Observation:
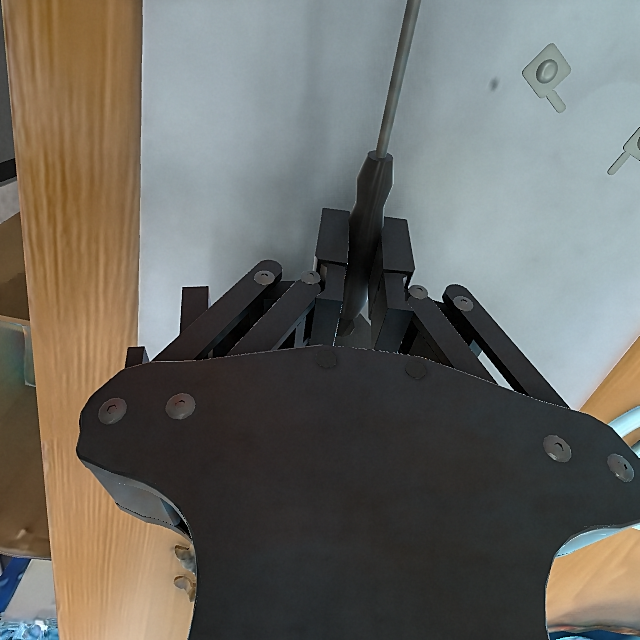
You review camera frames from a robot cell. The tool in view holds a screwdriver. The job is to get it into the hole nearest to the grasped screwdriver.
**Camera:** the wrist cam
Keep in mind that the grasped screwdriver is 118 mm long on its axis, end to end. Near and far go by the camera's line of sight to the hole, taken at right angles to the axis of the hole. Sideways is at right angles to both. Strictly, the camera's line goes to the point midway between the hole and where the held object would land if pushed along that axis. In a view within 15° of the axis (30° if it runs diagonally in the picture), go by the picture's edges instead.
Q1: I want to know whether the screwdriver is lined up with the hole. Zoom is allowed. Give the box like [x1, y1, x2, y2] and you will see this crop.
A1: [290, 210, 460, 380]
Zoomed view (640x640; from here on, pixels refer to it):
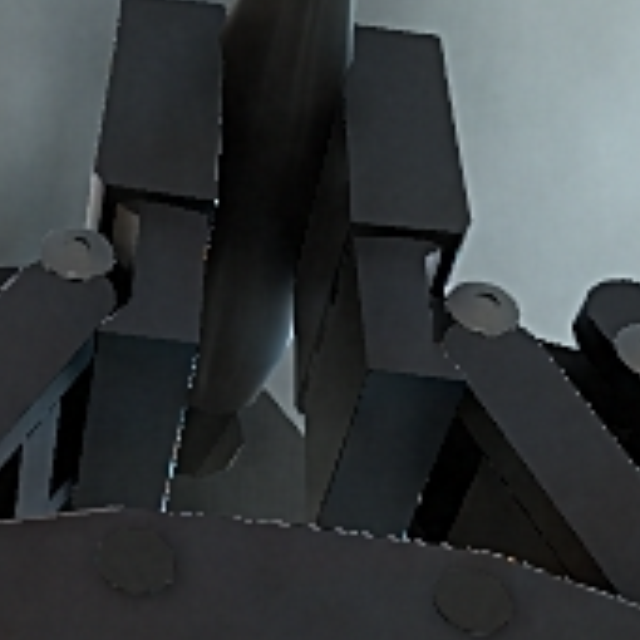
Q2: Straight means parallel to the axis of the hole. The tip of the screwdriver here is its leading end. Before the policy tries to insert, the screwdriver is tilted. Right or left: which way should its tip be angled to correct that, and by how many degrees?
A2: Left, 14 degrees
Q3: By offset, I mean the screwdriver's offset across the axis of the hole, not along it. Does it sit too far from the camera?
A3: Yes.
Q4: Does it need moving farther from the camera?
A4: No.
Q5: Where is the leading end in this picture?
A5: (211, 387)
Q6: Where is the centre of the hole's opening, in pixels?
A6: (171, 414)
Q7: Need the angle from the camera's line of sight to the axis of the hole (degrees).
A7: 48°
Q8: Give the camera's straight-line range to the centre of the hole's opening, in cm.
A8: 12.7 cm
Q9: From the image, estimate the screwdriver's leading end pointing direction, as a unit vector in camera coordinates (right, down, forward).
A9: [-0.11, 0.70, 0.71]
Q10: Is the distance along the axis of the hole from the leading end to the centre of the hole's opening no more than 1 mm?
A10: yes
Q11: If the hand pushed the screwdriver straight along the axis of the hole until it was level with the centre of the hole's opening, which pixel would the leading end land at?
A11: (207, 393)
